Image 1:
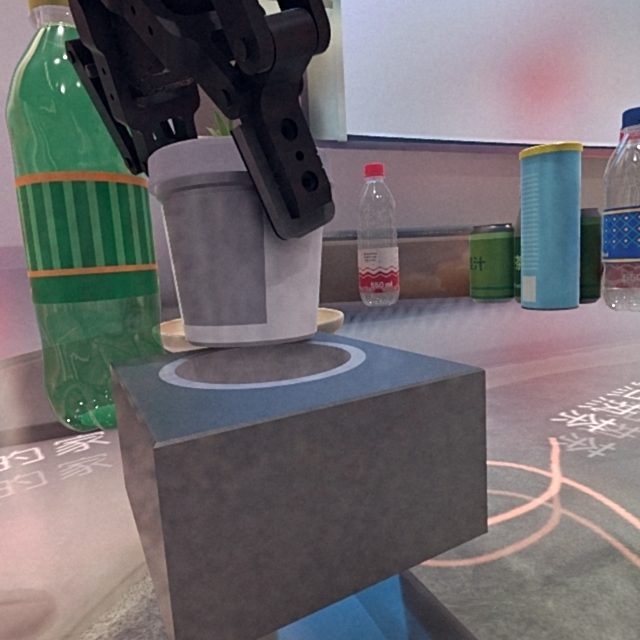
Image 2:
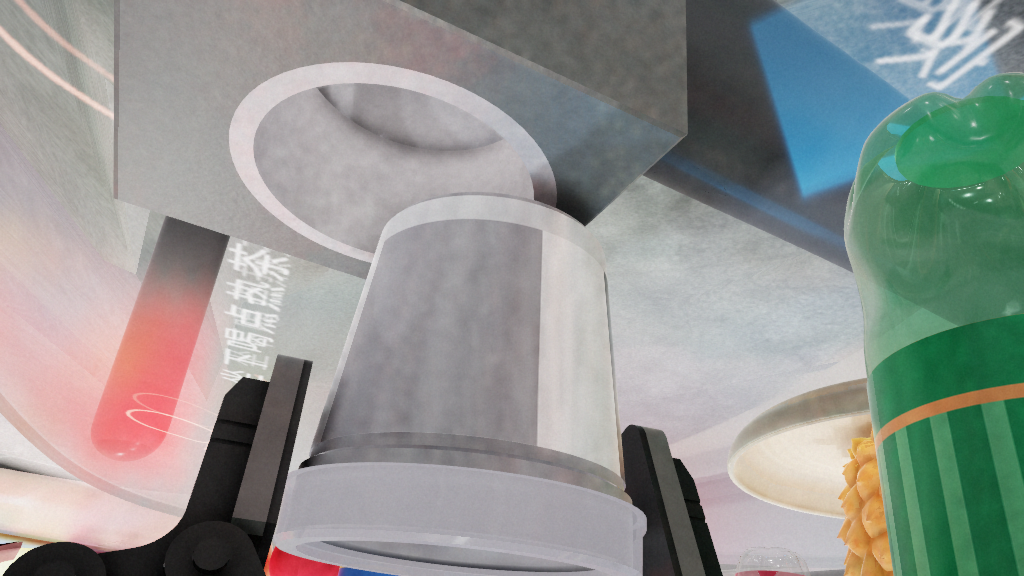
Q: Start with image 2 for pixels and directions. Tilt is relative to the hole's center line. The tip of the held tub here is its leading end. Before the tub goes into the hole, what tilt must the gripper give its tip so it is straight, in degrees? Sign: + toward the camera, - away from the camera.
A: -3°
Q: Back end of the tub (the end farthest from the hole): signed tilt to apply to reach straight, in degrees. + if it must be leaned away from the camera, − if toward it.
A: -3°
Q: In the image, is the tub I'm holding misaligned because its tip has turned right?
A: No
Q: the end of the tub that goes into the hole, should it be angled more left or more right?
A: right
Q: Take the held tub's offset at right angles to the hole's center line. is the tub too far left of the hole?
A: no
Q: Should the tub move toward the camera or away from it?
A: toward
